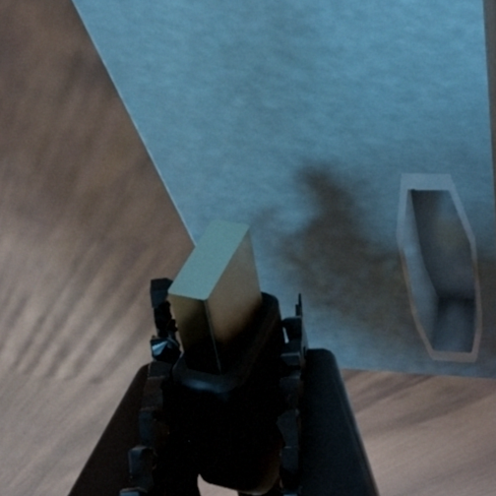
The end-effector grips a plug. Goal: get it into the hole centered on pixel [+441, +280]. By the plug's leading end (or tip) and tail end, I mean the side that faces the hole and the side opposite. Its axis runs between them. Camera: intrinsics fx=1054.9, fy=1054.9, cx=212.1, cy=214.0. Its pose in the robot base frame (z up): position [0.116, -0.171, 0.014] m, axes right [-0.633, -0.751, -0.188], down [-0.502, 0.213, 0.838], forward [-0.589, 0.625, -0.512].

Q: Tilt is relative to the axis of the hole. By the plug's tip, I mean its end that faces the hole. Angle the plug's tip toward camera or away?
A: toward
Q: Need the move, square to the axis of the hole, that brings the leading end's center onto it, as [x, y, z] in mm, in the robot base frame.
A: [-20.0, -11.9, 0.0]
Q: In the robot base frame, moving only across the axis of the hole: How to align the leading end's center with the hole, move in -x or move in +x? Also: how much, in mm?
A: -x, 20.0 mm
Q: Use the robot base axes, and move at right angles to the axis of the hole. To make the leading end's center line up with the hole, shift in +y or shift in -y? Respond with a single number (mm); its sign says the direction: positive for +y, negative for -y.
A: -11.9
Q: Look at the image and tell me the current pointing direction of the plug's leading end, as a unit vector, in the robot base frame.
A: [-0.33, -0.01, -0.94]
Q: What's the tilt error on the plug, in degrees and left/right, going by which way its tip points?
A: 12° right
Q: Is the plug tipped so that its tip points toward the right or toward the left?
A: Its tip points toward the right.
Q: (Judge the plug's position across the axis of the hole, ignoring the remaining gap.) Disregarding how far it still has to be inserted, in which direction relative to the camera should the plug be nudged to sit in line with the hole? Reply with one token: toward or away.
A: away
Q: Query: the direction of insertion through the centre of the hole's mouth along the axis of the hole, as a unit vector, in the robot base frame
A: [0.00, 0.00, -1.00]
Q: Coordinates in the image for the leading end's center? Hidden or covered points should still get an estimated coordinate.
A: (263, 347)
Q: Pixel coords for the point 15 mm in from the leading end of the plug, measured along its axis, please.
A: (215, 440)
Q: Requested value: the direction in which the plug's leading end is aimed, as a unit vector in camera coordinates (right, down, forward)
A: [0.39, -0.63, 0.67]
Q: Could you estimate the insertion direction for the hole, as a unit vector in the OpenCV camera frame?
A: [0.19, -0.84, 0.51]
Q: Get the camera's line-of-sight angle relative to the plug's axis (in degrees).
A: 53°
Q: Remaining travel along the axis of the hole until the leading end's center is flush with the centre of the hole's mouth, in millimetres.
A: 17.7 mm
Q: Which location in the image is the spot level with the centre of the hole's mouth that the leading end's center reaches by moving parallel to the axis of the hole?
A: (285, 226)
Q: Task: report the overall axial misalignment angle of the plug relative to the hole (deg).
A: 19°
